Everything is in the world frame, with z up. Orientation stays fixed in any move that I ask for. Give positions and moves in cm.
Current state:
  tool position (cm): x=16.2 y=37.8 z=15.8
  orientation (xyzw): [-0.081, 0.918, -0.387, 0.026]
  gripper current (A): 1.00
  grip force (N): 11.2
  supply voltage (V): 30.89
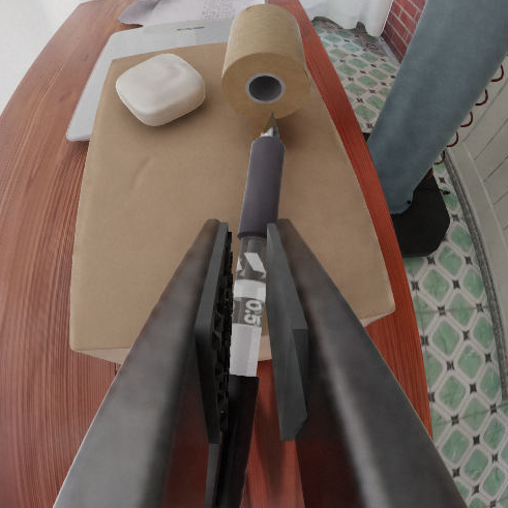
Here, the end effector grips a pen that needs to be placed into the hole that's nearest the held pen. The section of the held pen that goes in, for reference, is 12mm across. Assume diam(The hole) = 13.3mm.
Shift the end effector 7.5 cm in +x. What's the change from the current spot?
x=7.5 y=0.0 z=0.0
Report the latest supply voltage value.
30.89 V
